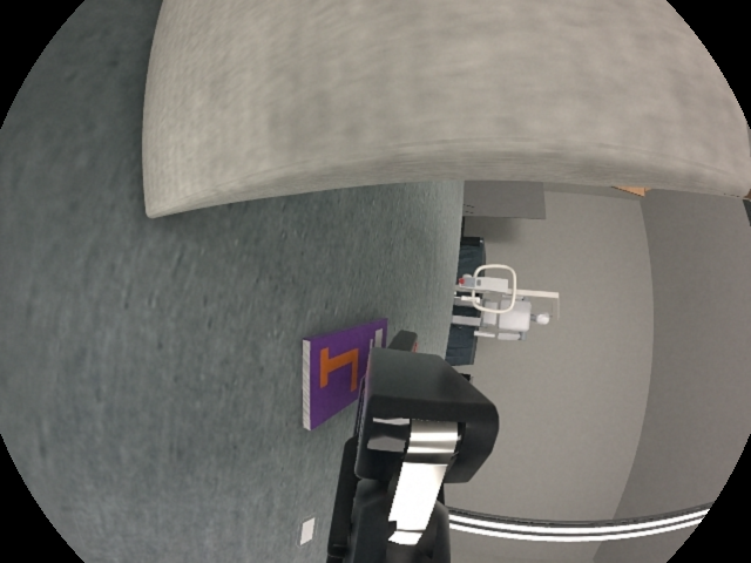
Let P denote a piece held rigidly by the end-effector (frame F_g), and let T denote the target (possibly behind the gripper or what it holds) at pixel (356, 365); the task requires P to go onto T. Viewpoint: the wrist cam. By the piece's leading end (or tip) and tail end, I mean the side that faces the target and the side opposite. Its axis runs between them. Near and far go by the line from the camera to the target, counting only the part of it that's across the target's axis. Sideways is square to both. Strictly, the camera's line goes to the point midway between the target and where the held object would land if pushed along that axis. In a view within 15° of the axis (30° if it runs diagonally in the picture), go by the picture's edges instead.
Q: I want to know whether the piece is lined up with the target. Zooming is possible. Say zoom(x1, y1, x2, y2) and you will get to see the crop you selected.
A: zoom(260, 250, 480, 470)
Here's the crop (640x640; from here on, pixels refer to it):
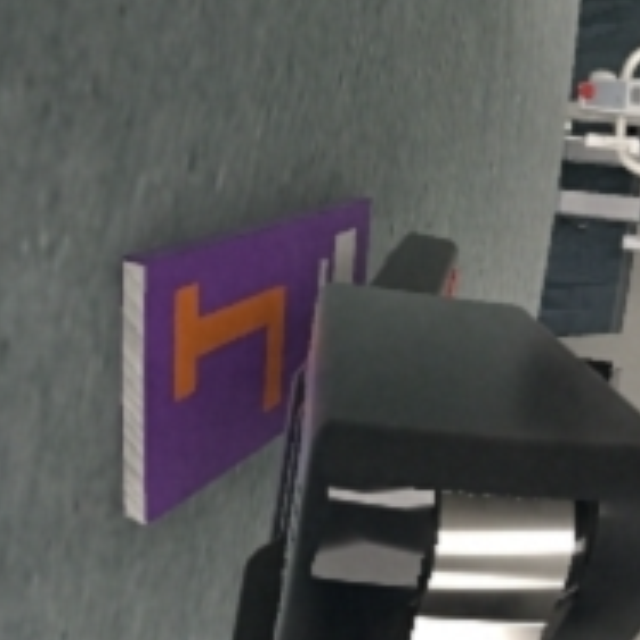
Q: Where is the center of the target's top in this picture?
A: [279, 336]
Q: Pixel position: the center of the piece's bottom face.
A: [343, 385]
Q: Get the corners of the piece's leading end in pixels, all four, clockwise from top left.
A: [401, 233], [371, 392], [256, 593], [292, 371]
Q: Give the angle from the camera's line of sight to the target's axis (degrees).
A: 63°
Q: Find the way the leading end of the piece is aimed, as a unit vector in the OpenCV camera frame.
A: [-0.95, -0.18, 0.24]
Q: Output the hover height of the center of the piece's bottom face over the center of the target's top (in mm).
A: 18.6 mm
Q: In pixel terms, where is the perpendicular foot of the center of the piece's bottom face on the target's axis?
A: [342, 351]
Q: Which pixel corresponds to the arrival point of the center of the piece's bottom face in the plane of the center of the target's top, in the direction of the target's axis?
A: [280, 369]
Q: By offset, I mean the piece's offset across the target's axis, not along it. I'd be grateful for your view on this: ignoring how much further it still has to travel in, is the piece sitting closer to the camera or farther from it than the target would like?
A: farther
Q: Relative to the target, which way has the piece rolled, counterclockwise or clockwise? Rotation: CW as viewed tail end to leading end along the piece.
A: counterclockwise
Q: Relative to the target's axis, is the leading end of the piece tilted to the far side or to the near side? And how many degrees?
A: near side, 13°
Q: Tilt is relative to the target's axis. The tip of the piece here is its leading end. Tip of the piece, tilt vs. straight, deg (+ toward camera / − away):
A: 13°
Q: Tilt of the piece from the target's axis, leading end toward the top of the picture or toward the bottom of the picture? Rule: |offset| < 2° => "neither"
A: neither
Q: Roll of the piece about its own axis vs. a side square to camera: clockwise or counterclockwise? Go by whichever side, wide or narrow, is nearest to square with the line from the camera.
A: counterclockwise
